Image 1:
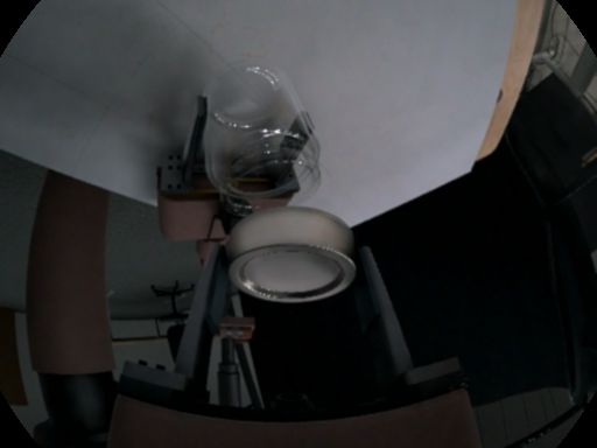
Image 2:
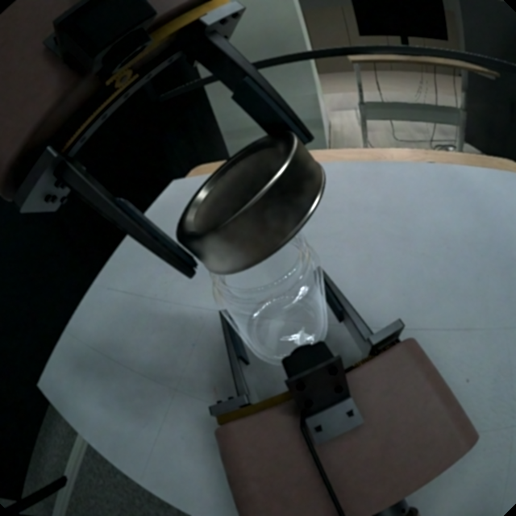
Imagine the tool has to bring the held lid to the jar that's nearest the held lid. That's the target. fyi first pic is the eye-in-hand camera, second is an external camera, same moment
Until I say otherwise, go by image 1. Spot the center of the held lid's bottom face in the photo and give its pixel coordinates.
x=291, y=248
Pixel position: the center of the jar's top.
x=272, y=194
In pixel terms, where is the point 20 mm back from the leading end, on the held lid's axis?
x=291, y=279
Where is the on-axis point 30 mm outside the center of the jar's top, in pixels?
x=285, y=240
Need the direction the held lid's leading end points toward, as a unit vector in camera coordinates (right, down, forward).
[-0.02, -0.78, 0.63]
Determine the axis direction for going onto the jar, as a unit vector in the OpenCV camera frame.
[-0.27, -0.89, 0.37]
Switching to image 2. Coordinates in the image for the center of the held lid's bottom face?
x=257, y=210
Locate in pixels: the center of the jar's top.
x=255, y=250
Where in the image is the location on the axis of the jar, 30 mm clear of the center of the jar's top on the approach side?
x=238, y=210
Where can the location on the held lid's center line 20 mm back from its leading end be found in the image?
x=230, y=181
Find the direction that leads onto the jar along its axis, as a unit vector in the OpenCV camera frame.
[0.27, 0.66, 0.70]
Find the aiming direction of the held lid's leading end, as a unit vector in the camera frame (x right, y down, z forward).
[0.61, 0.56, 0.56]
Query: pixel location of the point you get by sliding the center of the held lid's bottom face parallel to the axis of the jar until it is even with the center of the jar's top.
x=272, y=254
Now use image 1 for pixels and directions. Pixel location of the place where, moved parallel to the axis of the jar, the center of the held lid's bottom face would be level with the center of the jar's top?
x=278, y=202
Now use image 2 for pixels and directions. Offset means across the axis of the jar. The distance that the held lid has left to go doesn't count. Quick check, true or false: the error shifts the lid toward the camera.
True
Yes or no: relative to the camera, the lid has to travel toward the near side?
No
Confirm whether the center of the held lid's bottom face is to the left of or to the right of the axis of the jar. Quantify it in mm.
right, 8.7 mm
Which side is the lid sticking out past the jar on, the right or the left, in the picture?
right
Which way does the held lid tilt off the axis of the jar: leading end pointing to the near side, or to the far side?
near side
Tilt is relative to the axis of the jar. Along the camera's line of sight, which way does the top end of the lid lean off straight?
Away from the camera
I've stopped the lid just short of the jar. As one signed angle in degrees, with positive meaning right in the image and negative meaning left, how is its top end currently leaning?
-21°
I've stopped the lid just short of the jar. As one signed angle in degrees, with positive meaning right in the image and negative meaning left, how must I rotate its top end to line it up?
21°
